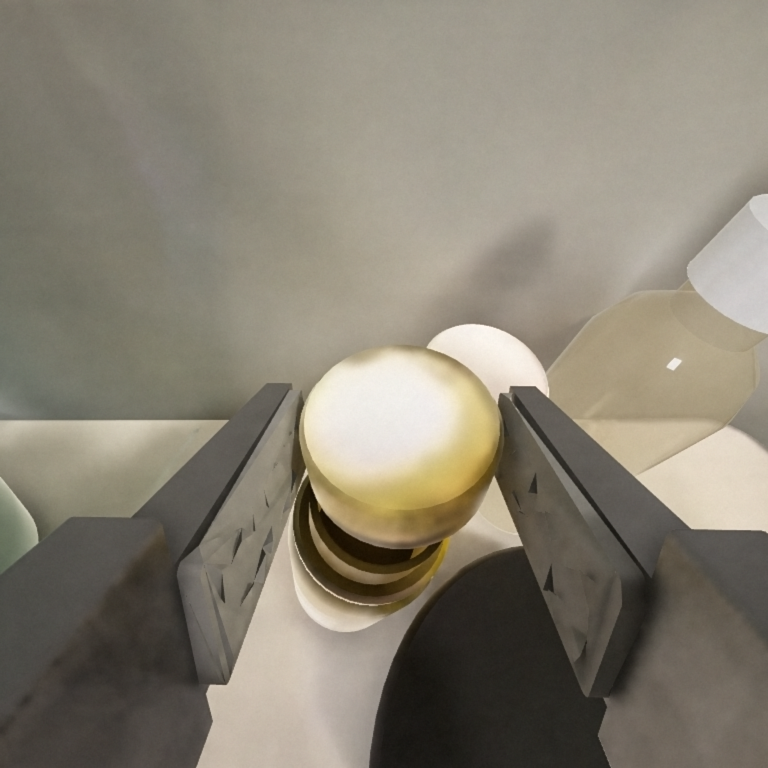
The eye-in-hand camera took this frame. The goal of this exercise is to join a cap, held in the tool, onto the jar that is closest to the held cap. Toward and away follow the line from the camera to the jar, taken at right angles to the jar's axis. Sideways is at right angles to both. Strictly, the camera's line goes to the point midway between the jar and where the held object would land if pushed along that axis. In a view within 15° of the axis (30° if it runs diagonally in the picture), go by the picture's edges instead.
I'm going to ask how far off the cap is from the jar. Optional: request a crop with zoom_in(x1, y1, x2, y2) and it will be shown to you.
zoom_in(270, 360, 550, 640)
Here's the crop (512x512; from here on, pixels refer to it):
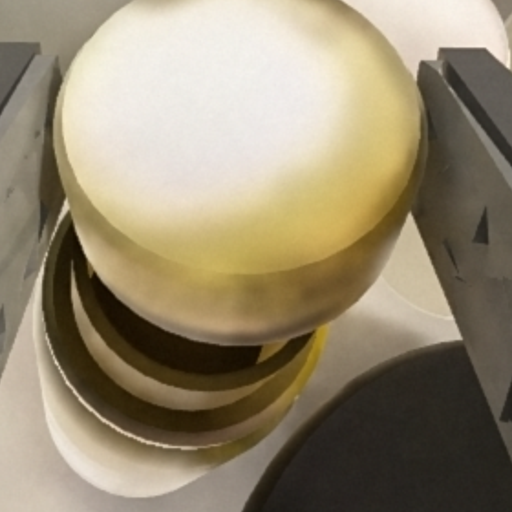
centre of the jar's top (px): (205, 248)
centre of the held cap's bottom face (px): (235, 181)
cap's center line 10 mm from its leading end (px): (238, 127)
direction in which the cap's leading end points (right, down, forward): [0.00, 0.62, 0.79]
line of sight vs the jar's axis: 21.1°
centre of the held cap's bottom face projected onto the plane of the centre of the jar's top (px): (225, 203)
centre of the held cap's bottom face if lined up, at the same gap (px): (214, 228)
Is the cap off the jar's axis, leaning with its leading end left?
no
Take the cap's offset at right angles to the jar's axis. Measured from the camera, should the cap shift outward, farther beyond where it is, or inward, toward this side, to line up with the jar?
Inward
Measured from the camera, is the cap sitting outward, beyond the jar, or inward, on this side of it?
Outward
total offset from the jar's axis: 5.4 mm
